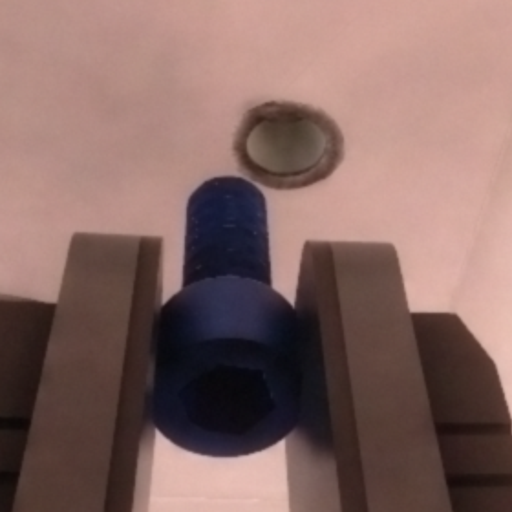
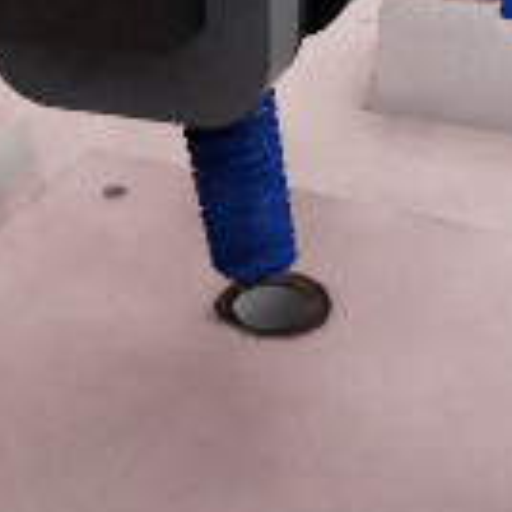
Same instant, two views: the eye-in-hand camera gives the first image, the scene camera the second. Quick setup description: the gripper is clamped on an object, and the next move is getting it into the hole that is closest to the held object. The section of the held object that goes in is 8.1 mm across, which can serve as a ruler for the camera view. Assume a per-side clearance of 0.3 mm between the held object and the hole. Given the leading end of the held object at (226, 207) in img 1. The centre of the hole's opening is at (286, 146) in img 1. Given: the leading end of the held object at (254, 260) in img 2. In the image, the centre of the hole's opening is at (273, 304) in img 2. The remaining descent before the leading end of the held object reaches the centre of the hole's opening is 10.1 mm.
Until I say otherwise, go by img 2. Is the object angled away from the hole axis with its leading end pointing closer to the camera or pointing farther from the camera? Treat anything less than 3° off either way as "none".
closer
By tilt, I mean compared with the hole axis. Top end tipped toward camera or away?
away
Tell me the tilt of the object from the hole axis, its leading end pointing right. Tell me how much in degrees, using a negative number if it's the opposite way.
9.3
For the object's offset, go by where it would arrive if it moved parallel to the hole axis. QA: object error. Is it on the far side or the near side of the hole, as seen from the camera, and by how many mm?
Near side, 6 mm
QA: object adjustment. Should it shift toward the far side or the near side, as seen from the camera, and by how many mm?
Far side, 6 mm
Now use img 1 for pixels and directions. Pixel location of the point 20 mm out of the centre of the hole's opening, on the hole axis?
(292, 279)
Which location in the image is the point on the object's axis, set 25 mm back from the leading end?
(227, 374)
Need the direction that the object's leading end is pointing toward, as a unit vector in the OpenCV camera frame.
[-0.08, -0.48, 0.87]
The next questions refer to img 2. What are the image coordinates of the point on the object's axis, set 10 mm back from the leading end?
(236, 161)
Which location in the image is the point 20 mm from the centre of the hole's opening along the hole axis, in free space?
(278, 131)
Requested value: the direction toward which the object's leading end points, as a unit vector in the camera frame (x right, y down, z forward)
[0.20, 0.75, 0.63]
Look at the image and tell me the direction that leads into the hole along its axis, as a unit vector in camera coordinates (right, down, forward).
[0.05, 0.71, 0.70]
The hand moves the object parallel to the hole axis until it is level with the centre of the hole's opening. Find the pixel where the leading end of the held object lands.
(253, 340)
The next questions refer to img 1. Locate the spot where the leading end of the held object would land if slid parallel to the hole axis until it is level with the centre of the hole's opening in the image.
(228, 145)
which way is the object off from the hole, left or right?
left
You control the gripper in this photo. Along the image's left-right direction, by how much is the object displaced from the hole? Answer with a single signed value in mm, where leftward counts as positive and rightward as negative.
+6 mm
